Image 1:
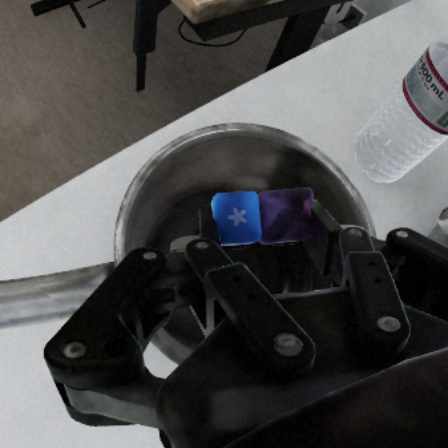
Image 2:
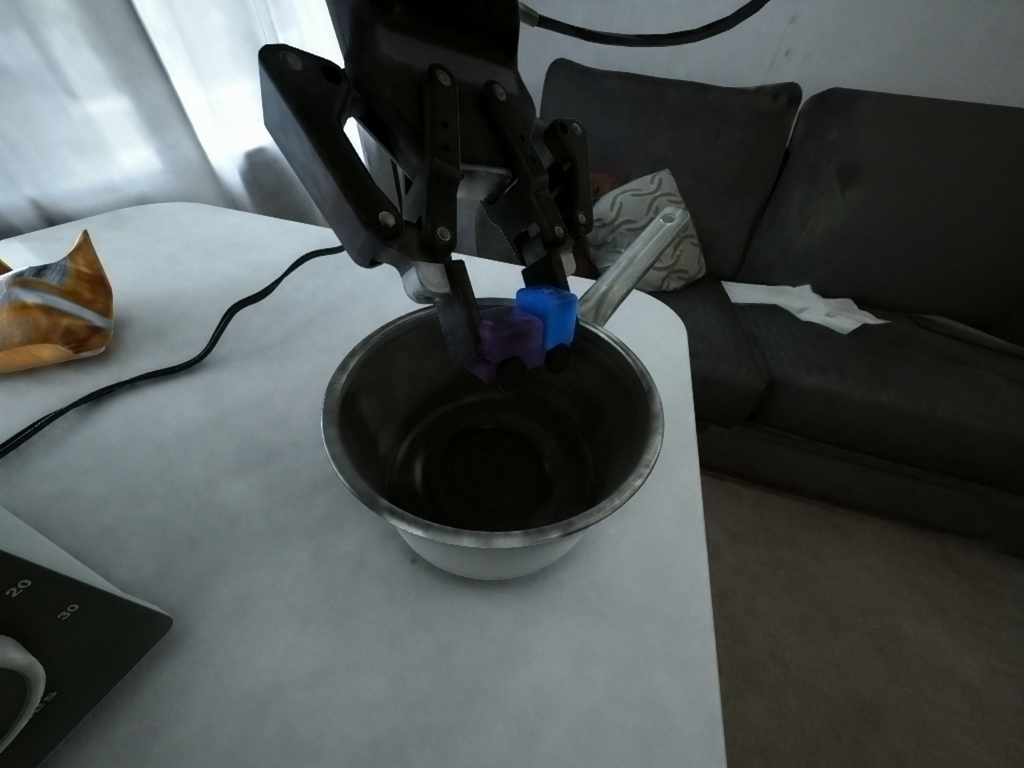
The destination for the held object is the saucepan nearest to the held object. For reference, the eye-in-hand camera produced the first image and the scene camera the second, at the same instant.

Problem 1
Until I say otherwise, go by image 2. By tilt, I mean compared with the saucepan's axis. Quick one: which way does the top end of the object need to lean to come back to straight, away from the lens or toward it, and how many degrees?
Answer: Toward the lens, 14°
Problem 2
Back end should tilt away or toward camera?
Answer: toward
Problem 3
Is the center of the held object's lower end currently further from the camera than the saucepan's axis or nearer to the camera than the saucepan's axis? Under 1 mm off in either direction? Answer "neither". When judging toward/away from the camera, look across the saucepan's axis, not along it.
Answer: nearer
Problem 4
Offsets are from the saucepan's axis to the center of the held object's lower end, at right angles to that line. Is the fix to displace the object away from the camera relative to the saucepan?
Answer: Yes
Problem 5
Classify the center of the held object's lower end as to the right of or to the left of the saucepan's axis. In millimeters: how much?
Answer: right, 9.9 mm
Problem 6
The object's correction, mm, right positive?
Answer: -9.9 mm
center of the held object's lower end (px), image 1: x=254, y=223
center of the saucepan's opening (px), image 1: x=261, y=242
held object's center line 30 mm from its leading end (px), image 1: x=266, y=214
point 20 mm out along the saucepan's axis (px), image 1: x=274, y=231
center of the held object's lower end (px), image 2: x=519, y=371
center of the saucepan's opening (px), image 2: x=497, y=379
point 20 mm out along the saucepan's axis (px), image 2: x=498, y=346
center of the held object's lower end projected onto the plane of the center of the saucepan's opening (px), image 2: x=518, y=385
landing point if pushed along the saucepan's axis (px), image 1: x=250, y=228
